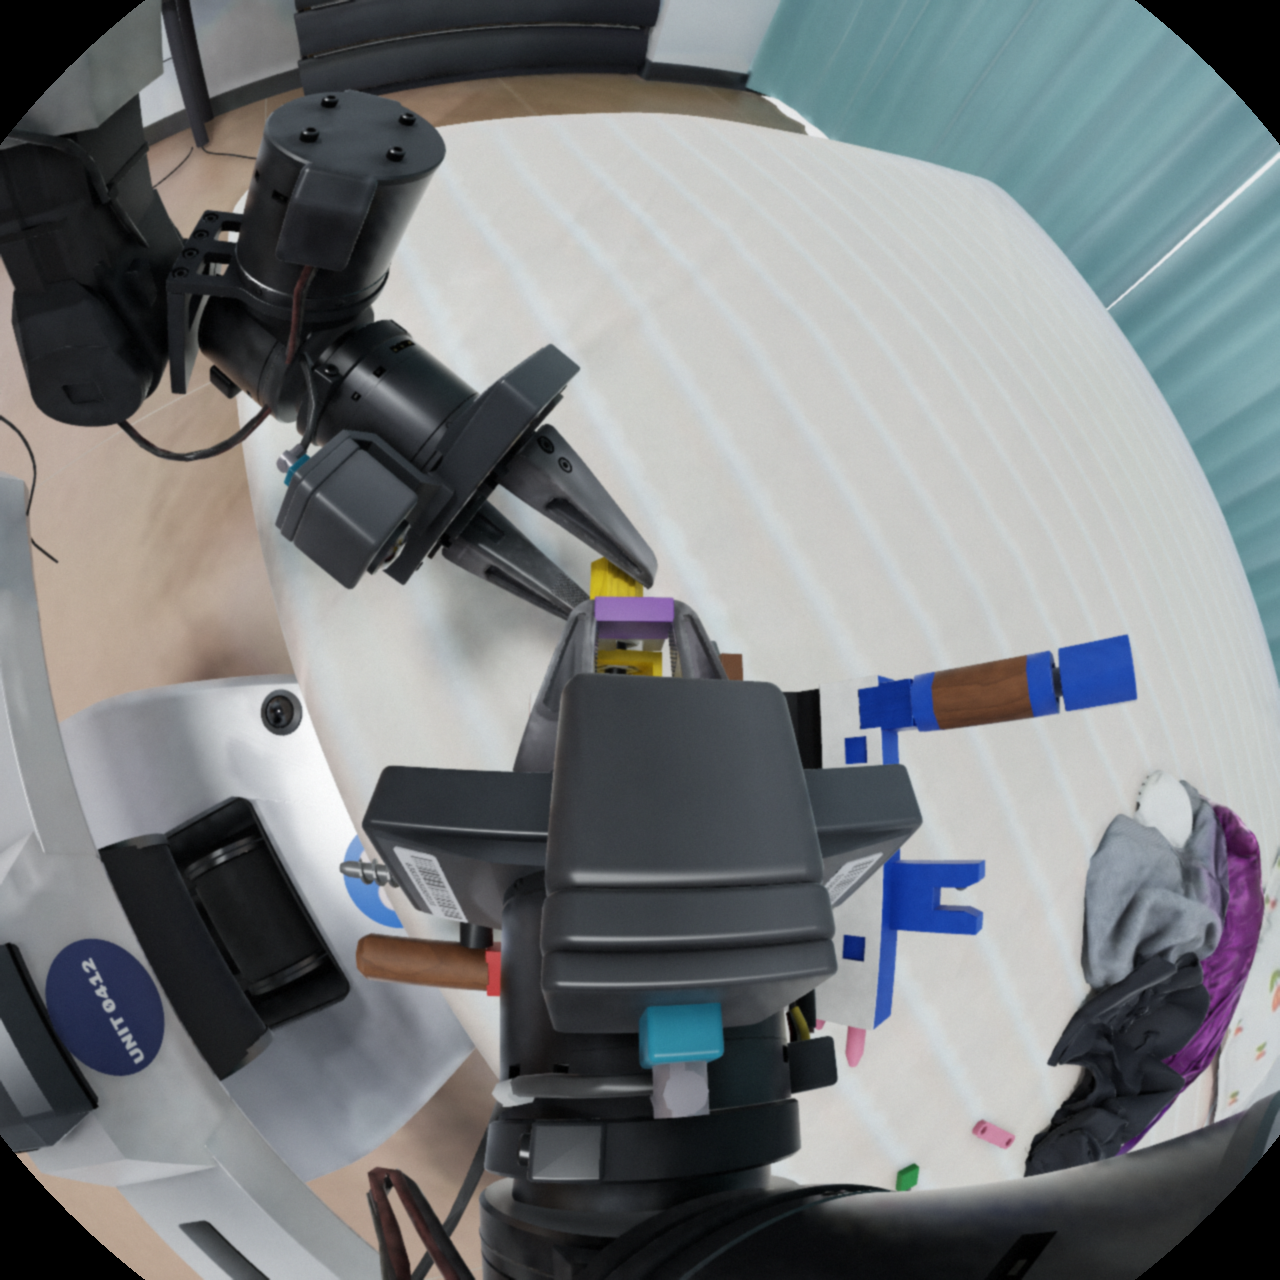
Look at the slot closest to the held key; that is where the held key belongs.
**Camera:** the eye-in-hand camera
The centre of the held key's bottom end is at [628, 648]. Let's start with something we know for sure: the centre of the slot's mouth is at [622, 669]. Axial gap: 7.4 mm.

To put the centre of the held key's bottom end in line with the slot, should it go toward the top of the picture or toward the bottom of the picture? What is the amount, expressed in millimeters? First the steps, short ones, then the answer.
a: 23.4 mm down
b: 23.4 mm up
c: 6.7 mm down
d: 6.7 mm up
Lower end at [628, 648], slot at [622, 669]
Gap along the axis ≈ 7.4 mm
Pushed straight in, it lands at [624, 652]
Its miss has a component of 16.9 px toward the top of the picture
Scale that way ≈ 2.54 px/mm
Offset = 16.9 / 2.54 = 6.7 mm
Final answer: c

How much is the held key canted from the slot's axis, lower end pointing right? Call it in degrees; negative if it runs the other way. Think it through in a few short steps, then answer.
Lower end at [628, 648]
30 mm back along its center line: [632, 622]
If it were straight, that would be at [647, 626]
The difference has a component of 14.6 px left
At about 3.04 px/mm, that's 14.6 / 3.04 = 4.8 mm
Its upper end leans asin(4.8 / 30) = 9° that way, so its lower end points right
Final answer: +9

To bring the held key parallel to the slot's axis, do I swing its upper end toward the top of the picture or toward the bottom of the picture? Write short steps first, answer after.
Lower end at [628, 648]
30 mm back along its center line: [632, 622]
If it were straight, that would be at [647, 626]
The difference has a component of 4.2 px toward the top of the picture
At about 2.99 px/mm, that's 4.2 / 2.99 = 1.4 mm
Its upper end leans asin(1.4 / 30) = 3° that way, so its lower end points toward the bottom of the picture
Final answer: Down

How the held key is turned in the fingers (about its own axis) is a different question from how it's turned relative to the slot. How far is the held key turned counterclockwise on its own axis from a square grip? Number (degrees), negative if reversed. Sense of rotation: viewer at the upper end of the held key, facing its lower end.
+1

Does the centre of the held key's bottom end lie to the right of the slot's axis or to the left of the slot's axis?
Right

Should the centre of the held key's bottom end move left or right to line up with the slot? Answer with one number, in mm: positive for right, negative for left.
-1.0

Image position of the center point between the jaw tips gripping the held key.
[632, 613]

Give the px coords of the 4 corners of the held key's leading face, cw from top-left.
[598, 644], [658, 644], [658, 651], [598, 651]

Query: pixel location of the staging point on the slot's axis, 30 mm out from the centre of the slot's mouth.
[639, 651]

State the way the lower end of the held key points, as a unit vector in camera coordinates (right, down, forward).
[-0.06, 0.29, 0.95]
